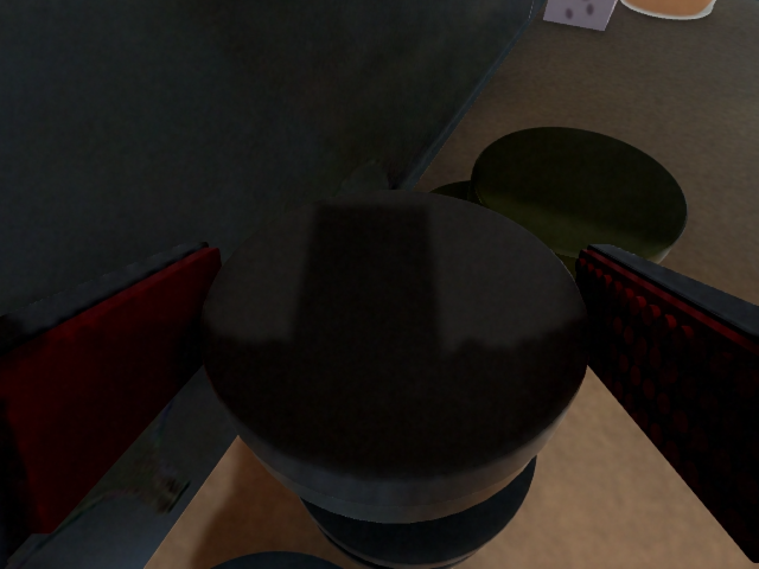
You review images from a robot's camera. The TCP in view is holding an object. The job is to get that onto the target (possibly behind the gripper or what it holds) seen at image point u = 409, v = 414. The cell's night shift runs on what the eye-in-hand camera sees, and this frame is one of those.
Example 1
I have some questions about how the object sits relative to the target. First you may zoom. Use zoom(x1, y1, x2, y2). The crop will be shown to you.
zoom(160, 109, 620, 569)
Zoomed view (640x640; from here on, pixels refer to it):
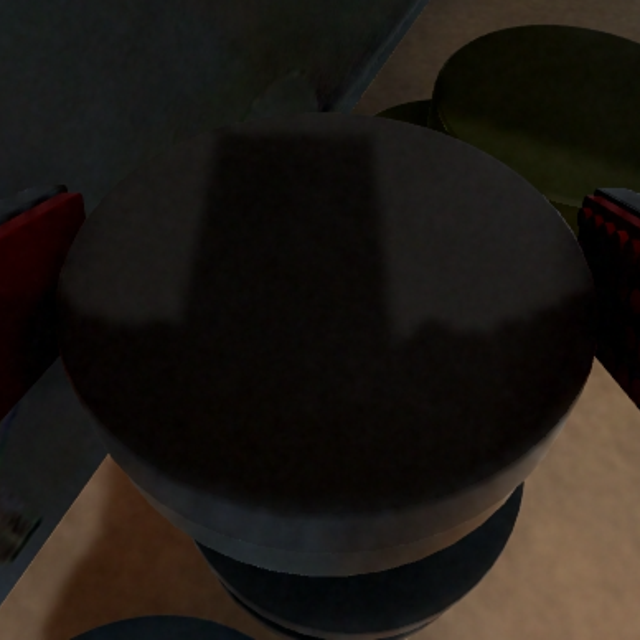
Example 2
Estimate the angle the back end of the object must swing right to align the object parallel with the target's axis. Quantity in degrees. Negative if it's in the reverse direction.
+1.3
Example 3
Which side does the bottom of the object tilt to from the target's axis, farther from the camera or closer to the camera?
Closer
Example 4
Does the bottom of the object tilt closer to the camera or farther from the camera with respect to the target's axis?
Closer
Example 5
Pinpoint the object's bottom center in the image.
(322, 347)
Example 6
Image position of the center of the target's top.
(346, 424)
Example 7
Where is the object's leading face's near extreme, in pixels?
(295, 578)
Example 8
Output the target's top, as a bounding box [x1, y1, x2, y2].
[171, 281, 524, 629]
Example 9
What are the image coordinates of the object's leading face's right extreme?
(541, 366)
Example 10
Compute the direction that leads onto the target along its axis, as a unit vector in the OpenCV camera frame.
[0.00, 0.62, 0.78]
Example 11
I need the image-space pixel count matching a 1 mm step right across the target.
4.5
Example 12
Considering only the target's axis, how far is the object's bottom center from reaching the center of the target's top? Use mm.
34.3 mm
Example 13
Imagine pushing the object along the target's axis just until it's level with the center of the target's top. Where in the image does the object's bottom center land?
(319, 422)
